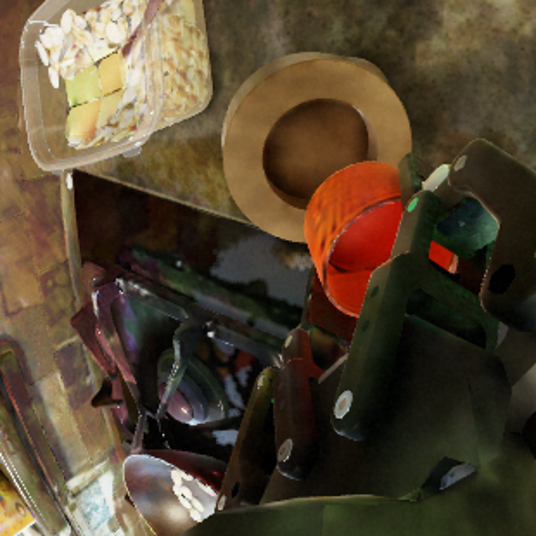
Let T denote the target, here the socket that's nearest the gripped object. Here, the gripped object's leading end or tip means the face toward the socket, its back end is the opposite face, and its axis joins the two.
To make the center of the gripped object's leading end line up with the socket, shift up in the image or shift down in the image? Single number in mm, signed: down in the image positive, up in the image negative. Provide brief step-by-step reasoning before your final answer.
Leading end at (362, 215), socket at (321, 157)
Gap along the axis ≈ 24.6 mm
Pushed straight in, it lands at (346, 192)
Its miss has a component of 38.9 px down in the image
Scale that way ≈ 2.07 px/mm
Offset = 38.9 / 2.07 = 18.8 mm
So: -18.8
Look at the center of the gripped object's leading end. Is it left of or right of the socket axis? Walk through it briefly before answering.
Leading end at (362, 215), socket at (321, 157)
Gap along the axis ≈ 24.6 mm
Pushed straight in, it lands at (346, 192)
Its miss has a component of 23.2 px right
Scale that way ≈ 2.18 px/mm
Offset = 23.2 / 2.18 = 10.6 mm
So: right
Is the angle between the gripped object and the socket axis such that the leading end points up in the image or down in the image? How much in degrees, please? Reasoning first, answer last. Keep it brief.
Leading end at (362, 215)
20 mm back along its center line: (379, 241)
If it were straight, that would be at (378, 238)
The difference has a component of 3.5 px down in the image
At about 2.3 px/mm, that's 3.5 / 2.3 = 1.5 mm
Its back end leans asin(1.5 / 20) = 4° that way, so its leading end points up in the image
So: 4 deg up
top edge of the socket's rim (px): (319, 98)
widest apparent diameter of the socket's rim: 119 px
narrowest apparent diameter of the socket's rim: 109 px
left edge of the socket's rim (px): (262, 164)
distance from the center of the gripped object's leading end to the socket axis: 21.6 mm
